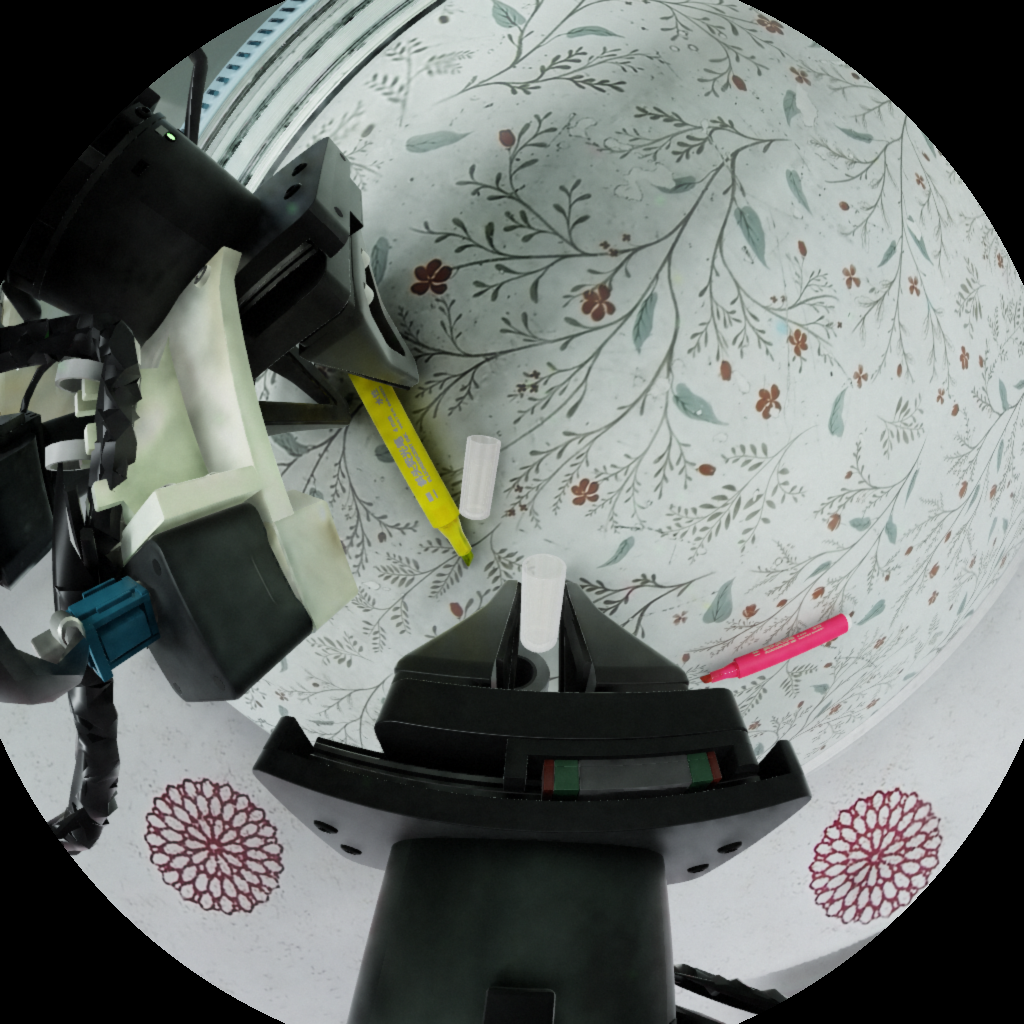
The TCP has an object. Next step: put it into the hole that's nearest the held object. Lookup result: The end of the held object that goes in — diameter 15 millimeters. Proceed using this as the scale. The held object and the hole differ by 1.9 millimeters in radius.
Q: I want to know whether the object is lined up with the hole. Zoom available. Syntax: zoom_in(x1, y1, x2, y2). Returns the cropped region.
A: zoom_in(430, 550, 610, 730)
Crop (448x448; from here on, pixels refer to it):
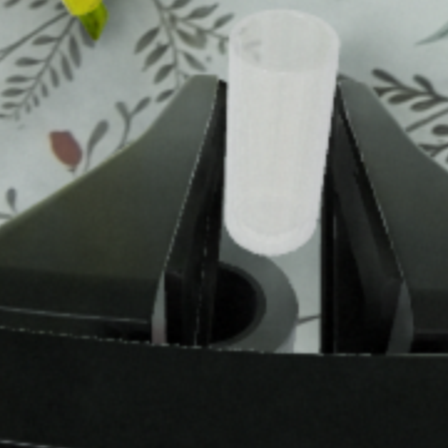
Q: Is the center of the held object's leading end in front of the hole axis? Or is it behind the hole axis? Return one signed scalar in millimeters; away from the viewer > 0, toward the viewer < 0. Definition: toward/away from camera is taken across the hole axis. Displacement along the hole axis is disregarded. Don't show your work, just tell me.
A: -0.4
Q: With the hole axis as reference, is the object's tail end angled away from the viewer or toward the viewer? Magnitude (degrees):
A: 3° toward
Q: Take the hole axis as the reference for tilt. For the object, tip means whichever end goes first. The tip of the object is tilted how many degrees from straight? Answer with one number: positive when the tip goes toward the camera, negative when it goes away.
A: -3°
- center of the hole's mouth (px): [204, 302]
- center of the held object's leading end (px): [270, 222]
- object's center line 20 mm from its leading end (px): [277, 129]
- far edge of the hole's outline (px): [207, 264]
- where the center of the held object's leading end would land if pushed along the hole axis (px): [263, 307]
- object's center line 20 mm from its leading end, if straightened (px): [277, 124]
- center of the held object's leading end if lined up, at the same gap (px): [206, 217]
